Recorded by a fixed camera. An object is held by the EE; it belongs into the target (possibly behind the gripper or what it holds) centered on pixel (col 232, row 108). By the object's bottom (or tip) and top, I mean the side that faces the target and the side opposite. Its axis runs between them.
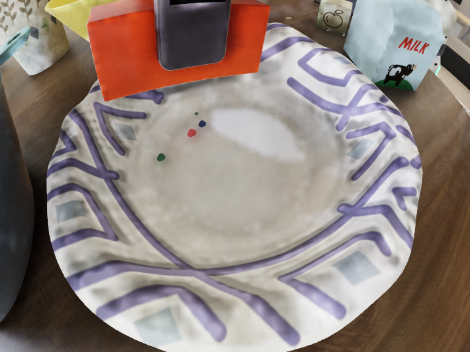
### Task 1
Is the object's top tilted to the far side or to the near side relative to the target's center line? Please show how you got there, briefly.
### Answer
If it were straight, the object would be seen about 57° from end-on
It's seen about 64° from end-on
Its top leans 64 - 57 = 7° to the far side, so its bottom points to the near side
Final answer: far side

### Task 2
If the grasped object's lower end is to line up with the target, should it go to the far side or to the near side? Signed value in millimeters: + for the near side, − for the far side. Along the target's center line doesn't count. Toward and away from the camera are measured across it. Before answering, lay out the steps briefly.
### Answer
Bottom at [176, 66], target at [232, 108]
Gap along the axis ≈ 8.4 mm
Pushed straight in, it lands at [180, 82]
Its miss has a component of 33.2 px to the far side
Scale that way ≈ 1.61 px/mm
Offset = 33.2 / 1.61 = 20.6 mm
Final answer: 20.6

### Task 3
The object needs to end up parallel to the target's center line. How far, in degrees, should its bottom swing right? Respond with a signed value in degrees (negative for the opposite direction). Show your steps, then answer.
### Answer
Bottom at [176, 66]
10 mm back along its center line: [175, 44]
If it were straight, that would be at [171, 46]
The difference has a component of 4.1 px right
At about 2.67 px/mm, that's 4.1 / 2.67 = 1.5 mm
Its top leans asin(1.5 / 10) = 9° that way, so its bottom points left
Final answer: 9

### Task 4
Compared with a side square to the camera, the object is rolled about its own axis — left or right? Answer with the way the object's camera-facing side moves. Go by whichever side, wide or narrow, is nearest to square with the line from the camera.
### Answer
right

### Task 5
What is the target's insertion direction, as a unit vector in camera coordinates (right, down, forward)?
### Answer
[0.04, 0.45, 0.89]

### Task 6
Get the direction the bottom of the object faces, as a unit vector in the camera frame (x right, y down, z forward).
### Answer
[-0.09, 0.57, 0.82]

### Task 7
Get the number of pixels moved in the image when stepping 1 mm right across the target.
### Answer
2.7
